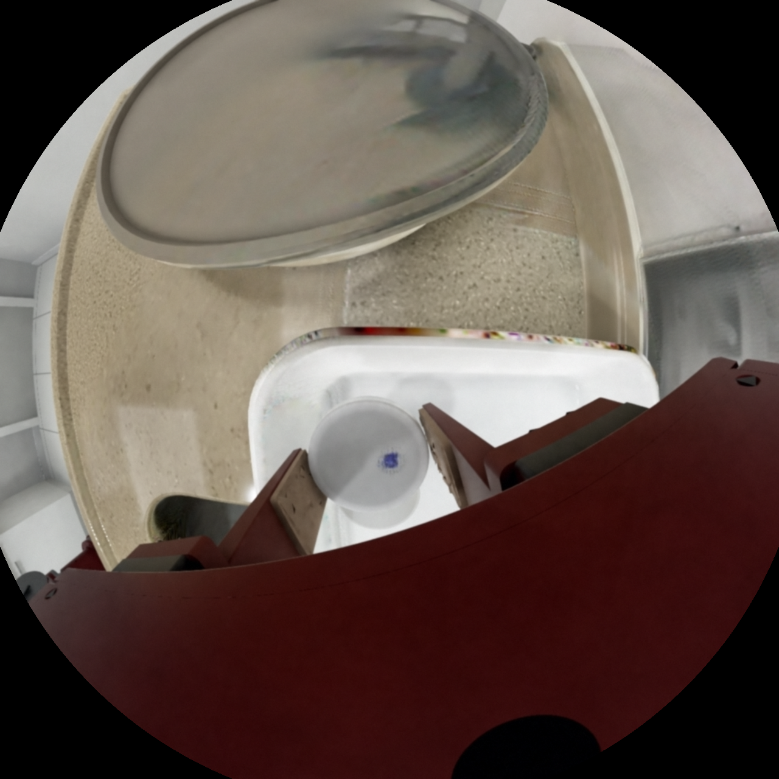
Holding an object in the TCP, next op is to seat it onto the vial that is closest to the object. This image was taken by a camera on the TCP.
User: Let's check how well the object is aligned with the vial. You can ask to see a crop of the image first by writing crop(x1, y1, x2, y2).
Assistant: crop(170, 210, 560, 600)
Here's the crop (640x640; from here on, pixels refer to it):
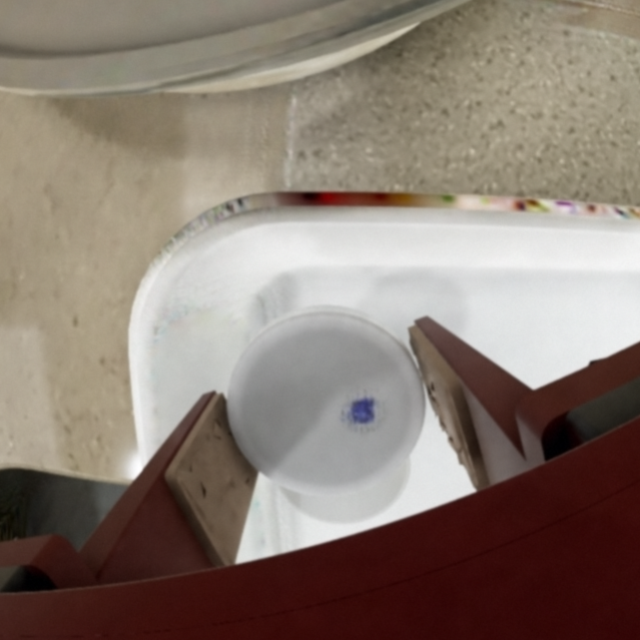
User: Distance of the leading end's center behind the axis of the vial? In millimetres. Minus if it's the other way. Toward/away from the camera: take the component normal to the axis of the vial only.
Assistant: -28.8
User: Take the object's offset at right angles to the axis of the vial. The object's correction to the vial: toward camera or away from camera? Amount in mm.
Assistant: Away from camera, 28.8 mm.
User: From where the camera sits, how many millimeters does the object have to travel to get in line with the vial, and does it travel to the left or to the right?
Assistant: 4.2 mm, to the right
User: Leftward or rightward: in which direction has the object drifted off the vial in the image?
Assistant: Leftward
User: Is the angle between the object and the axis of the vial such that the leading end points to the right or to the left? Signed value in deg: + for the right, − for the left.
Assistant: 0
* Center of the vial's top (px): (341, 470)
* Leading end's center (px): (326, 397)
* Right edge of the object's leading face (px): (420, 398)
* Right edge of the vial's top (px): (411, 469)
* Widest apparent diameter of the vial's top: 139 px
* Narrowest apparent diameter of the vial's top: 117 px
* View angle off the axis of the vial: 29°
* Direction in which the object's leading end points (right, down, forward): [-0.05, -0.13, 0.99]
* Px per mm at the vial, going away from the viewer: 3.0
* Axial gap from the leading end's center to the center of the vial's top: 17.6 mm
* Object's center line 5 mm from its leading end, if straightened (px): (326, 405)
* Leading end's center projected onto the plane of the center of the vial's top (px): (328, 374)
